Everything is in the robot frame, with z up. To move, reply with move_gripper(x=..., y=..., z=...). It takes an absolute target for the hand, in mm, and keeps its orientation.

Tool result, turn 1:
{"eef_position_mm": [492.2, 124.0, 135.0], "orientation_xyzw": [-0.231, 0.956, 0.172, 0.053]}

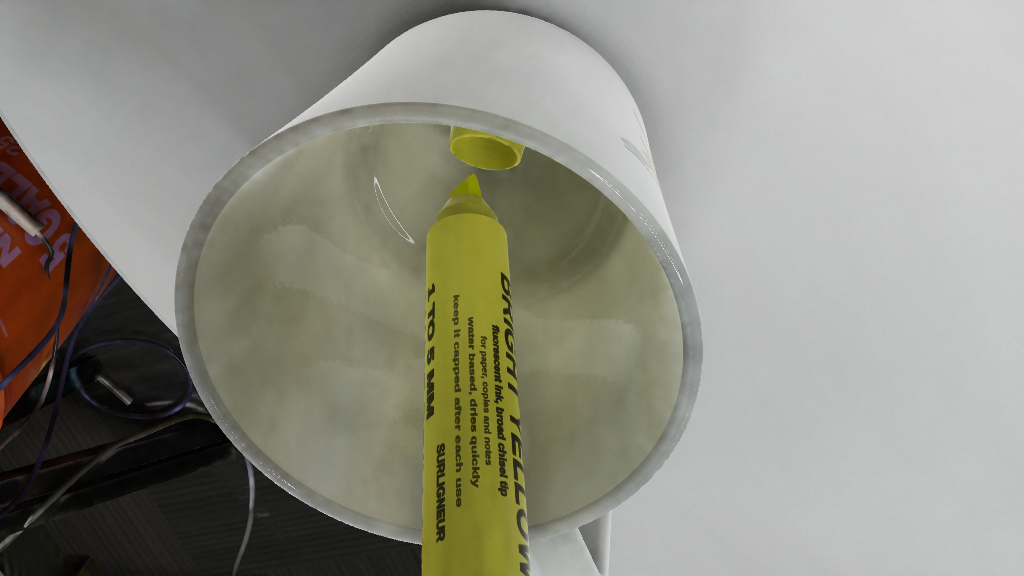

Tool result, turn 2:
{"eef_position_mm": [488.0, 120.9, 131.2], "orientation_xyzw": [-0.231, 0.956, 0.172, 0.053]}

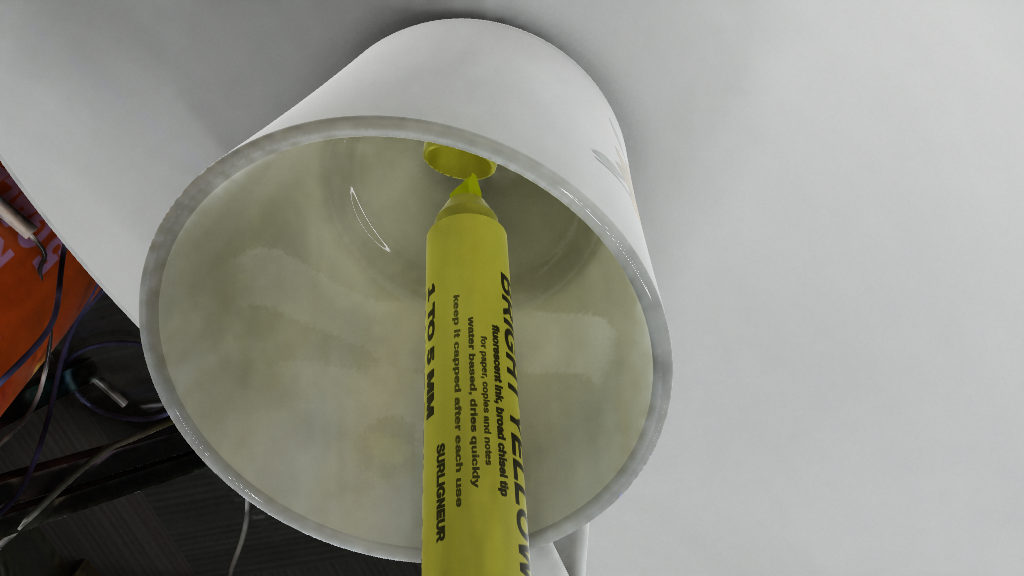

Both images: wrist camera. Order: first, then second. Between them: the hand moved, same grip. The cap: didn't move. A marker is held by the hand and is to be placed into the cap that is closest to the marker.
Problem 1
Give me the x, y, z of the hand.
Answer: [488.0, 120.9, 131.2]
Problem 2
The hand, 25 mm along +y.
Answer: move_gripper(x=488.0, y=145.9, z=131.2)
